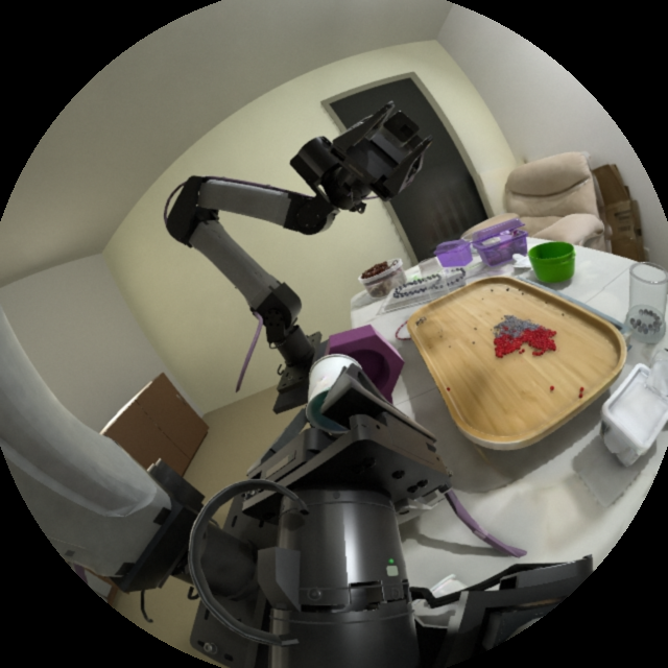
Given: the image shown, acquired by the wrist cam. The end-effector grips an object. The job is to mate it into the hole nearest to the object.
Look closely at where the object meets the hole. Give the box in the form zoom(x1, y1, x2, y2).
zoom(260, 290, 430, 460)
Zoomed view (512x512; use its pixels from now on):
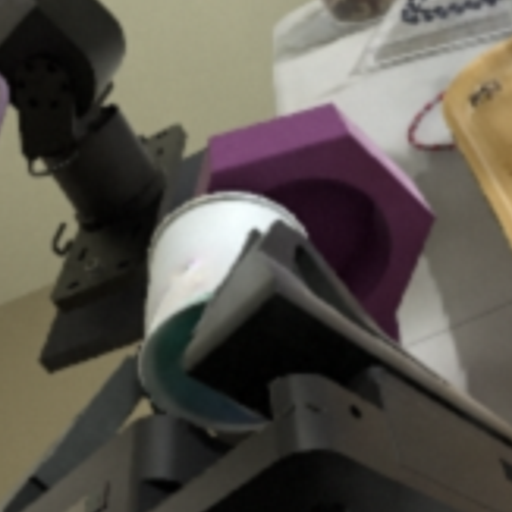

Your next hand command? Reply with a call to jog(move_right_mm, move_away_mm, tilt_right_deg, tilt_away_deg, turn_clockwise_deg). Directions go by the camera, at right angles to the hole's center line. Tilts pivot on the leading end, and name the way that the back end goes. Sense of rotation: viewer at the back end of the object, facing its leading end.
jog(24.0, 5.5, 2, -5, 0)
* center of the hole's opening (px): (309, 255)
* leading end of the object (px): (229, 262)
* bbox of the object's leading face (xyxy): [148, 191, 310, 323]
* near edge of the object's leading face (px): (213, 193)
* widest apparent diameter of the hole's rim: 169 px
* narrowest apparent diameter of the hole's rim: 143 px
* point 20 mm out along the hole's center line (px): (319, 290)
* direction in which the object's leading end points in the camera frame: [-0.03, -0.44, 0.90]
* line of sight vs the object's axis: 36°
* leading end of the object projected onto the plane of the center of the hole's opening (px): (229, 256)
